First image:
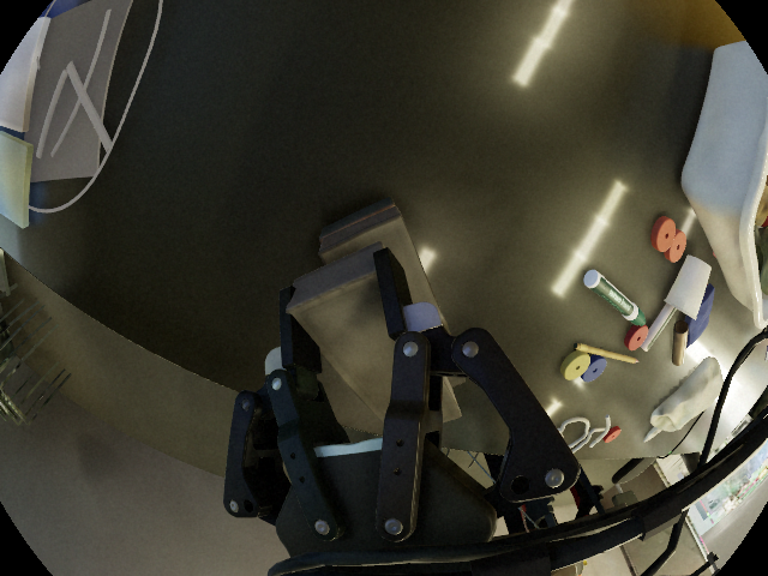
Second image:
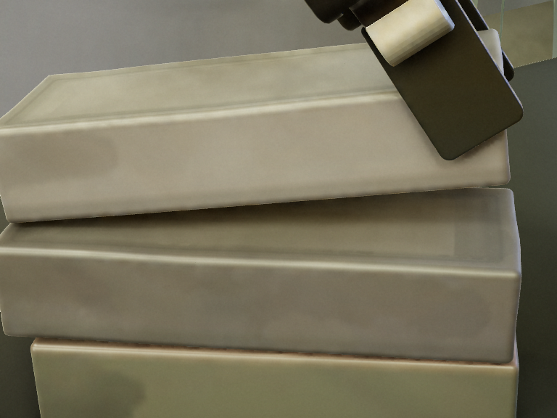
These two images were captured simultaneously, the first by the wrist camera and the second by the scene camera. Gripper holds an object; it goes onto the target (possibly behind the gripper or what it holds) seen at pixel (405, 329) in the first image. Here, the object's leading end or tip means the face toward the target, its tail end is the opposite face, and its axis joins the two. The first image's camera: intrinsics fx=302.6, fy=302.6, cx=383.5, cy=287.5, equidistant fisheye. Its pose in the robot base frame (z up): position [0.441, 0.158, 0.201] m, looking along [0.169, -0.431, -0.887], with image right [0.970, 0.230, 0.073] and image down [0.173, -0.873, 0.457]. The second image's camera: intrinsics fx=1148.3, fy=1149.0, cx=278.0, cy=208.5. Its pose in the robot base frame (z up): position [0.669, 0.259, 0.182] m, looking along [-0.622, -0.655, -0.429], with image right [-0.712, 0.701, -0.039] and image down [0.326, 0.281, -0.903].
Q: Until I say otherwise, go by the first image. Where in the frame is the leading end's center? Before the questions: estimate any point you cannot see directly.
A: (387, 345)
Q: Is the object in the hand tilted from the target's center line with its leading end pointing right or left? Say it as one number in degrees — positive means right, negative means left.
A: -0.5
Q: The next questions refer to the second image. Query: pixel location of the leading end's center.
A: (263, 170)
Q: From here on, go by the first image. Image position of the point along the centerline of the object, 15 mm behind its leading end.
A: (390, 364)
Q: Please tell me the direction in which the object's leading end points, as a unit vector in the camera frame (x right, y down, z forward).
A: [-0.10, -0.55, 0.83]
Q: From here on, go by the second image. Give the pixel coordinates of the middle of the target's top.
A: (258, 217)
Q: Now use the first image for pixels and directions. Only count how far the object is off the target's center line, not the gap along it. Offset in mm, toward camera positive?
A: -3.8 mm
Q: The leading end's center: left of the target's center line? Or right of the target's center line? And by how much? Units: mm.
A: 12.4 mm left
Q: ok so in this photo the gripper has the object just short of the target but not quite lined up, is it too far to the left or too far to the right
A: too far to the left
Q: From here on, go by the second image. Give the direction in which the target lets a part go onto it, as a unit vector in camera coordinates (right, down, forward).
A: [0.04, 0.90, 0.43]
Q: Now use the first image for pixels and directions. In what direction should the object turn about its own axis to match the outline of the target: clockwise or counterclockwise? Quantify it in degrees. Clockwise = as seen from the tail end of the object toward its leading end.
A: 0.8° clockwise
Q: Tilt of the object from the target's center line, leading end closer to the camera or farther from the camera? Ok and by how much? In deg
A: 6.6° closer
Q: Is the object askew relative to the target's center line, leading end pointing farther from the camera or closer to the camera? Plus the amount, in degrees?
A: 6.6° closer
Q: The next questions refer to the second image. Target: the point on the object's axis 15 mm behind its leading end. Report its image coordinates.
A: (254, 117)
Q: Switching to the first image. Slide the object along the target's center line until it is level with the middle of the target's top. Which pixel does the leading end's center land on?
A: (386, 337)
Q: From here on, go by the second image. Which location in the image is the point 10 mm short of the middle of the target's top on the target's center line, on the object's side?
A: (257, 182)
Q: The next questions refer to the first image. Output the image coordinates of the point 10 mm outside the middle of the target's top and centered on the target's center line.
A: (408, 339)
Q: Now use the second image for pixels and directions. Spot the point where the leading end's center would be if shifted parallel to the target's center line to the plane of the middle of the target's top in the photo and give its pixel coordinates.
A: (264, 196)
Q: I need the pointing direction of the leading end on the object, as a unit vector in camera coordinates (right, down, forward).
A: [0.15, 0.91, 0.39]
